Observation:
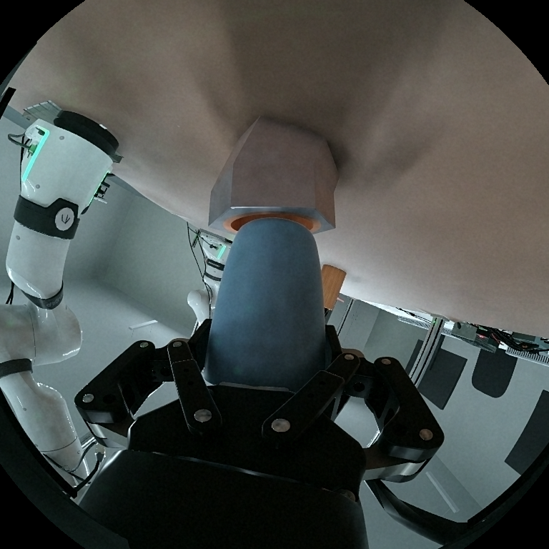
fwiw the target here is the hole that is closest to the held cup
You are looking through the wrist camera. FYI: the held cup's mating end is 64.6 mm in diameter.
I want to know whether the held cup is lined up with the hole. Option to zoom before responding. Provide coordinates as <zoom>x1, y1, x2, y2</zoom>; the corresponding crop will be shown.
<zoom>150, 150, 440, 440</zoom>
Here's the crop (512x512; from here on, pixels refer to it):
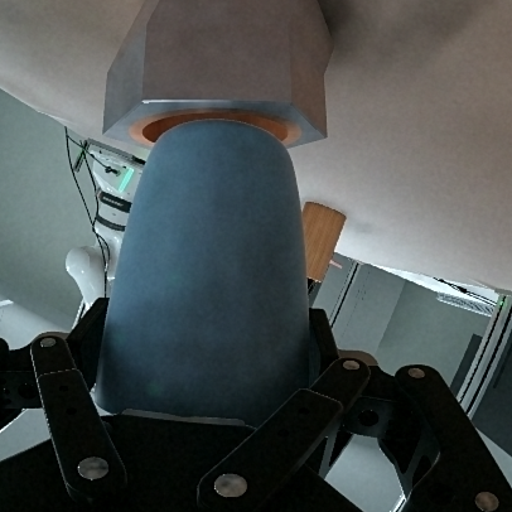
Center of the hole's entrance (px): (215, 135)
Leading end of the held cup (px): (222, 144)
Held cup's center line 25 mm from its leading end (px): (217, 201)
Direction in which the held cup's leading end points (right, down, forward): [0.08, -0.96, 0.27]
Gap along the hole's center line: 7.4 mm
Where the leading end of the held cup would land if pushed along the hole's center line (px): (222, 128)
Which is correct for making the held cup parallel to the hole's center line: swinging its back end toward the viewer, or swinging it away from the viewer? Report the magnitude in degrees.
13° away
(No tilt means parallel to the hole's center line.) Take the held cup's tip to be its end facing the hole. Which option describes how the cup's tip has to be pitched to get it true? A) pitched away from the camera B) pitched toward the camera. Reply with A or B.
B
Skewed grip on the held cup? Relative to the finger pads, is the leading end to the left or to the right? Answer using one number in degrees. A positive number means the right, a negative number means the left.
1
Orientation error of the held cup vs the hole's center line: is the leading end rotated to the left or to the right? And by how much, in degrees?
4° right
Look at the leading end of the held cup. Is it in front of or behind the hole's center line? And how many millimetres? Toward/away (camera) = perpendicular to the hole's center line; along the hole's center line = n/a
12.2 mm in front
